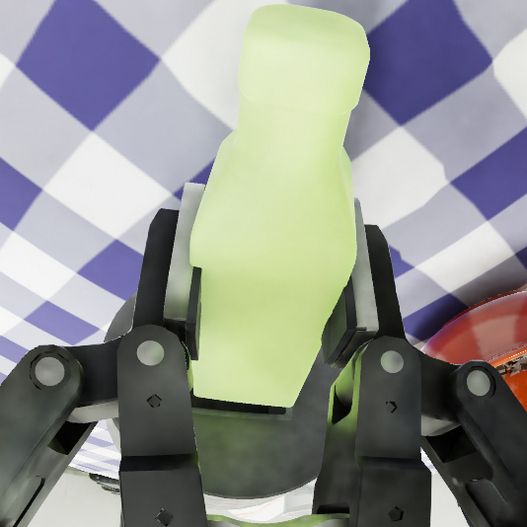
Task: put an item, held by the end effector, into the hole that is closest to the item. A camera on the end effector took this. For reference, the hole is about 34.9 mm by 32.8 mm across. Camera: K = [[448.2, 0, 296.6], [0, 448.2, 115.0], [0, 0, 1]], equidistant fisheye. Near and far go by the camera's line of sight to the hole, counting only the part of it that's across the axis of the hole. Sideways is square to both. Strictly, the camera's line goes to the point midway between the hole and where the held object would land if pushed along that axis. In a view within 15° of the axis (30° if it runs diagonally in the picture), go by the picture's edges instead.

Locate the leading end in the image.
[246, 366]
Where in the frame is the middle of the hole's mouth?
[237, 370]
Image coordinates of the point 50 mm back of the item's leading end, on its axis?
[262, 283]
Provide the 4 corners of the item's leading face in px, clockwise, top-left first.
[208, 324], [292, 336], [290, 409], [195, 397]
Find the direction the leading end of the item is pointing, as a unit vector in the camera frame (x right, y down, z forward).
[-0.16, 0.84, 0.52]
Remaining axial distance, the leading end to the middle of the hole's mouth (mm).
6 mm
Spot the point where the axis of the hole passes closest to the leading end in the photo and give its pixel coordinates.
[240, 363]
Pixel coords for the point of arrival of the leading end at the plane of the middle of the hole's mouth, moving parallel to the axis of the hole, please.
[242, 372]
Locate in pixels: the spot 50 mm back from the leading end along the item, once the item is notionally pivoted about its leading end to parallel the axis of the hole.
[292, 287]
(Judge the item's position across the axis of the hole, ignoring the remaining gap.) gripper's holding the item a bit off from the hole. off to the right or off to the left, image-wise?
to the right
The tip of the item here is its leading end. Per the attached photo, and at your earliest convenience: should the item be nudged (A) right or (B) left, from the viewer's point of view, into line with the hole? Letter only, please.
B
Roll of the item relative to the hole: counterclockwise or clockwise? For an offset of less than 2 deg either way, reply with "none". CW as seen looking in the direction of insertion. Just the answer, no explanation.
clockwise
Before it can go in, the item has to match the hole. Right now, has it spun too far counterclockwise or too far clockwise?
clockwise
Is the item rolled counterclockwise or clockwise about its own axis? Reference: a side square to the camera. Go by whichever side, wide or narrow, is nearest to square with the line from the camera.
counterclockwise
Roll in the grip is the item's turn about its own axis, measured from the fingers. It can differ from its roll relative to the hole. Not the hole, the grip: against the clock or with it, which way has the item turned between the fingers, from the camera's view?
with
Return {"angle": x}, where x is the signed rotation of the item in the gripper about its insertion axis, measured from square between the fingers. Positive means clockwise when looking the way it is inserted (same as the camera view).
{"angle": 5}
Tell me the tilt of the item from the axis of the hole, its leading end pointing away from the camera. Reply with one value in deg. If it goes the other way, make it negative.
4
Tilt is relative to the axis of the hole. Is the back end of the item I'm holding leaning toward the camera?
Yes.
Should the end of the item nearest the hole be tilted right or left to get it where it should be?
left
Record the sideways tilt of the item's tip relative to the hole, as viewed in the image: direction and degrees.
Right, 8°
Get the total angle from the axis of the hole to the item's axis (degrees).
9 deg
